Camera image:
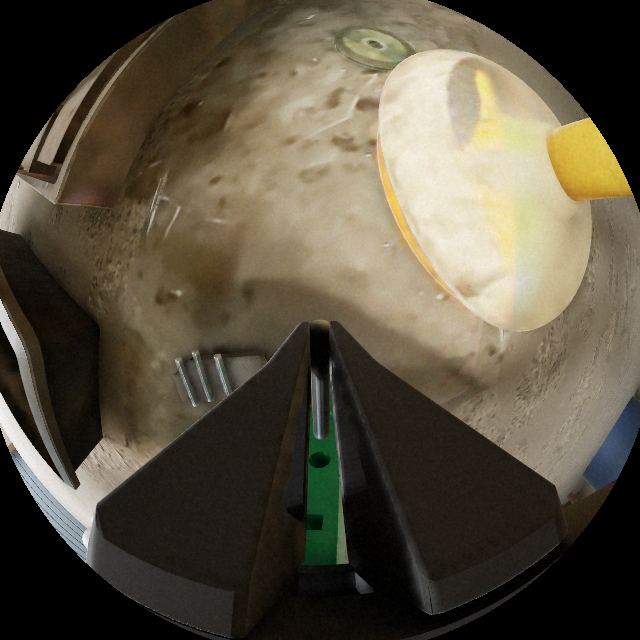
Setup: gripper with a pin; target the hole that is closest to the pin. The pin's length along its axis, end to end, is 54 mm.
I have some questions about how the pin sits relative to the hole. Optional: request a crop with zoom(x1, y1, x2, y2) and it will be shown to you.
zoom(240, 360, 370, 490)
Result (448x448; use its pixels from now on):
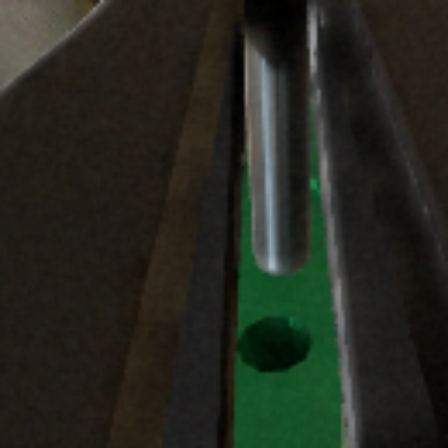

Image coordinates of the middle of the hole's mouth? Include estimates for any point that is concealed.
[274, 343]

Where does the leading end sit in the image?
[282, 261]

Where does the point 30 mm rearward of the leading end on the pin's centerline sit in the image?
[277, 72]

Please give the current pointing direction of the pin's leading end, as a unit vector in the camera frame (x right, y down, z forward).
[0.02, 0.96, 0.28]

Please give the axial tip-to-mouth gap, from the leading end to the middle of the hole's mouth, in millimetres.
21.0 mm

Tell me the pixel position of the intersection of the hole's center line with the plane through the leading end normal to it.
[254, 247]

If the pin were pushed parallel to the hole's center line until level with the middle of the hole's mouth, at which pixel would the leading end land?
[300, 357]

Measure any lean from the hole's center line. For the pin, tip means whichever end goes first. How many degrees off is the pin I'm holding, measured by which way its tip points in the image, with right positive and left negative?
-6°

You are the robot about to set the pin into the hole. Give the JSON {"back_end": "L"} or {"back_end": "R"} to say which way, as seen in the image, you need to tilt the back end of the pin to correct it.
{"back_end": "L"}

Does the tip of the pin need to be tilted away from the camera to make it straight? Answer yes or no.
no

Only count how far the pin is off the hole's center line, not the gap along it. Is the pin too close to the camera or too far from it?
Too close

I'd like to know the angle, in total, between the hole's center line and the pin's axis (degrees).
6°

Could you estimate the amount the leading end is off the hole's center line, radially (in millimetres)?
5.1 mm
